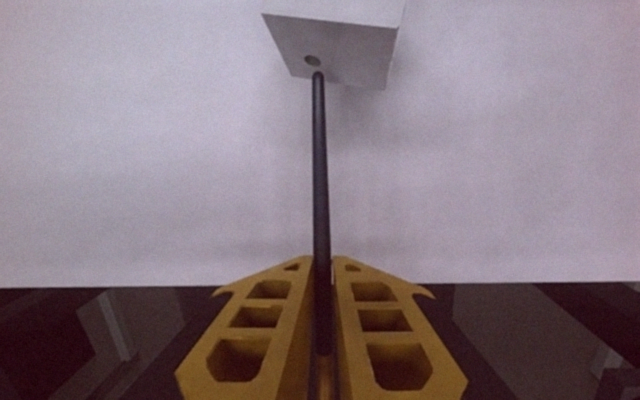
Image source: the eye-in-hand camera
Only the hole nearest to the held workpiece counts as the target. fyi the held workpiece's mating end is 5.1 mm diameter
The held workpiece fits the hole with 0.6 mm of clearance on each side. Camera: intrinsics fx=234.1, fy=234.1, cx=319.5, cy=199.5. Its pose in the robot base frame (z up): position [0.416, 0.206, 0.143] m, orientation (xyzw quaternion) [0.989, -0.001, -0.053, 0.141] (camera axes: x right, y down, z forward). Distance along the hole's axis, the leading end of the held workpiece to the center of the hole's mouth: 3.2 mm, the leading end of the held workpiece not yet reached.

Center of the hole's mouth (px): (312, 61)
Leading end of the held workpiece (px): (317, 71)
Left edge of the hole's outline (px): (304, 58)
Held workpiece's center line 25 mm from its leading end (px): (319, 142)
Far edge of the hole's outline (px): (311, 65)
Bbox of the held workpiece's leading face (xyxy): [311, 69, 323, 74]
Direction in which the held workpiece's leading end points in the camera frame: [-0.03, -0.99, -0.11]
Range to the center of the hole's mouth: 9.8 cm
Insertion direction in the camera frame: [0.24, -0.97, 0.02]
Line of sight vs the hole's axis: 59.9 deg
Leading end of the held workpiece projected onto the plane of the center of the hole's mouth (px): (319, 63)
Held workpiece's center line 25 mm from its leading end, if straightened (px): (300, 138)
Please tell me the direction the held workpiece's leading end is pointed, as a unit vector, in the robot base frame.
[-0.02, 0.99, -0.17]
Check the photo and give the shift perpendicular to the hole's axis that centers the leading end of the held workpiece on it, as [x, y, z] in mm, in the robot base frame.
[-2.6, 0.7, 0.3]
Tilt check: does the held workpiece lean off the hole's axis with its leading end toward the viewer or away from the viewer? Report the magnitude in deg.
5.2 deg toward
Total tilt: 17.2 deg
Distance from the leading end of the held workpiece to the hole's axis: 2.8 mm
